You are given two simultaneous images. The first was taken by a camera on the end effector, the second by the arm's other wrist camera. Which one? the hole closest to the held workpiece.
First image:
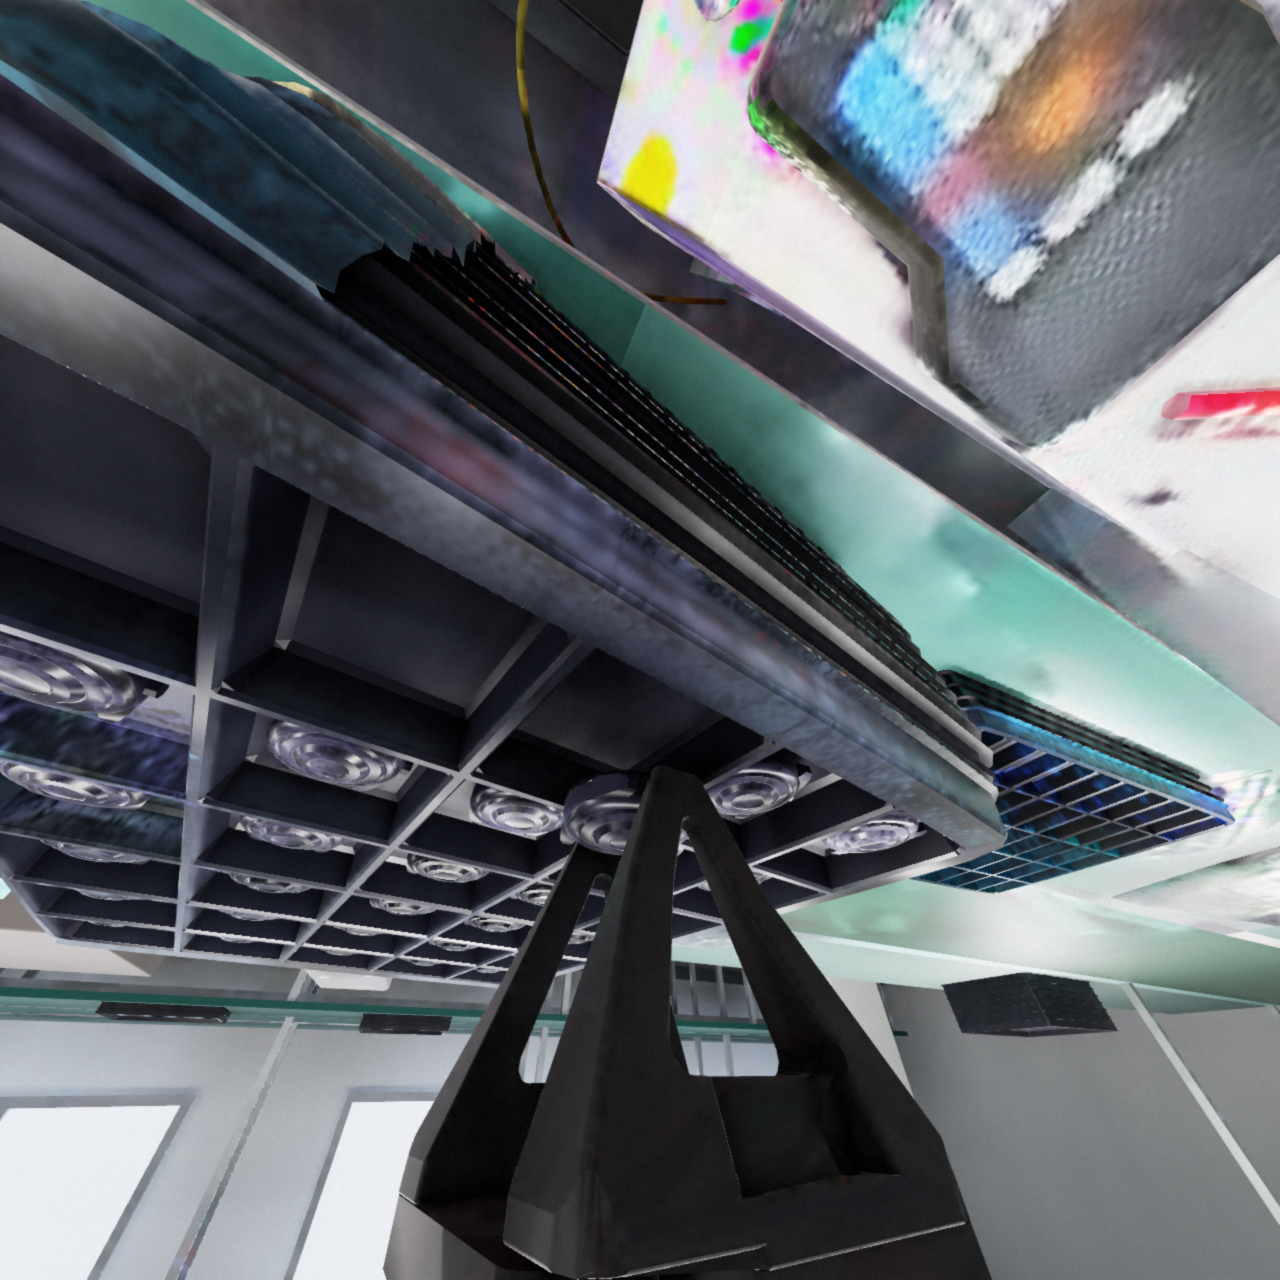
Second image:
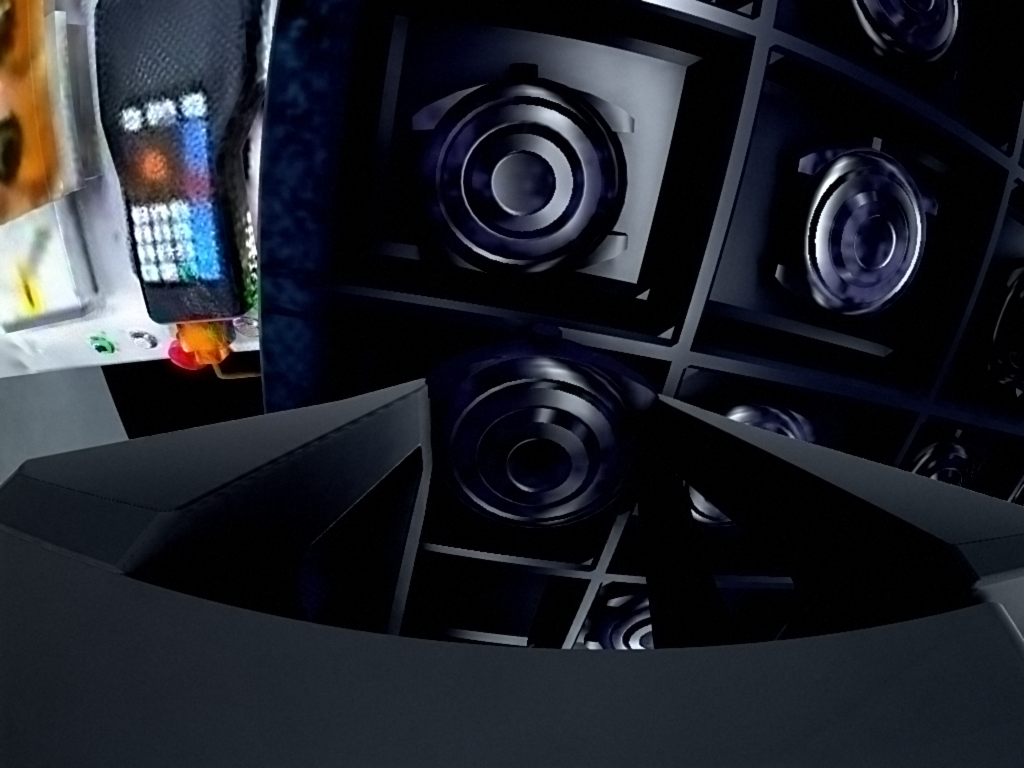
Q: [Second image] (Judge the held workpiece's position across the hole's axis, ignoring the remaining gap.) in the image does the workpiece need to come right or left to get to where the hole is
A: left
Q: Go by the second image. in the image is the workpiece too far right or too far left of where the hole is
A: too far right
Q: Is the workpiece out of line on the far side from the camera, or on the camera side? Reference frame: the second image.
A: On the camera side, 12.3 mm.
